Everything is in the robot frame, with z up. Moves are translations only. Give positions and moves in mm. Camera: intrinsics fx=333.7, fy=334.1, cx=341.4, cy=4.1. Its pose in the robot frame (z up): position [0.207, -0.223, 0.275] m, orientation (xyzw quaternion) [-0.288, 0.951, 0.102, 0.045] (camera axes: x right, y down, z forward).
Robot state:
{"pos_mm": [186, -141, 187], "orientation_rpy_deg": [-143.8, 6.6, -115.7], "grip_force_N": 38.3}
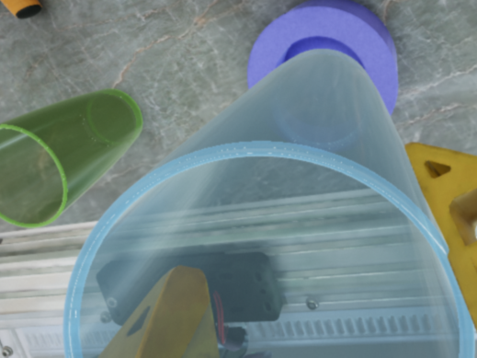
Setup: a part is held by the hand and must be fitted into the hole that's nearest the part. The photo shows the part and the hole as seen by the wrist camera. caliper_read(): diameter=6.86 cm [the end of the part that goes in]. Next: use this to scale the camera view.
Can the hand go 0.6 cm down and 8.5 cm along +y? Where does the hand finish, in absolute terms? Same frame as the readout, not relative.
[186, -56, 181]

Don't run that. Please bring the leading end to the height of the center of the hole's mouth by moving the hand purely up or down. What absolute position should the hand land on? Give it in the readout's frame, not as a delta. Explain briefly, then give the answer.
Now at [186, -141, 187]
Move by [0, 0, -38]
x: 186 + 0 = 186
y: -141 + 0 = -141
z: 187 - 38 = 149
=> [186, -141, 149]
